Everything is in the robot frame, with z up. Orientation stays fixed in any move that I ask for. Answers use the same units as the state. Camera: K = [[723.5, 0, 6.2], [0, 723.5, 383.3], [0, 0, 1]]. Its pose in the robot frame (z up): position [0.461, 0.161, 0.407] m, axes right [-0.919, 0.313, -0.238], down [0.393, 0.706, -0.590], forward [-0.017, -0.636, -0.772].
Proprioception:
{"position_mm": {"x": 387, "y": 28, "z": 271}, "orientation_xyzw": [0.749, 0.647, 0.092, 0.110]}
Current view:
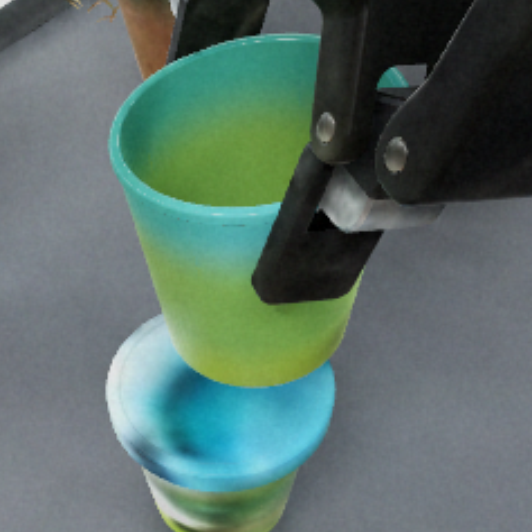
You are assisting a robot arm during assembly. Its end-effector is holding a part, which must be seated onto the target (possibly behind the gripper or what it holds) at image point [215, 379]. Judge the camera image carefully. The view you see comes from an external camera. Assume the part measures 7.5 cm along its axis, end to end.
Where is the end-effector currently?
{"x": 387, "y": 28, "z": 271}
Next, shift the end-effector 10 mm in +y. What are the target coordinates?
{"x": 387, "y": 38, "z": 271}
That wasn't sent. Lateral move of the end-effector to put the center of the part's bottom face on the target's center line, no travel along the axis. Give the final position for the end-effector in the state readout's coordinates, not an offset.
{"x": 401, "y": 30, "z": 271}
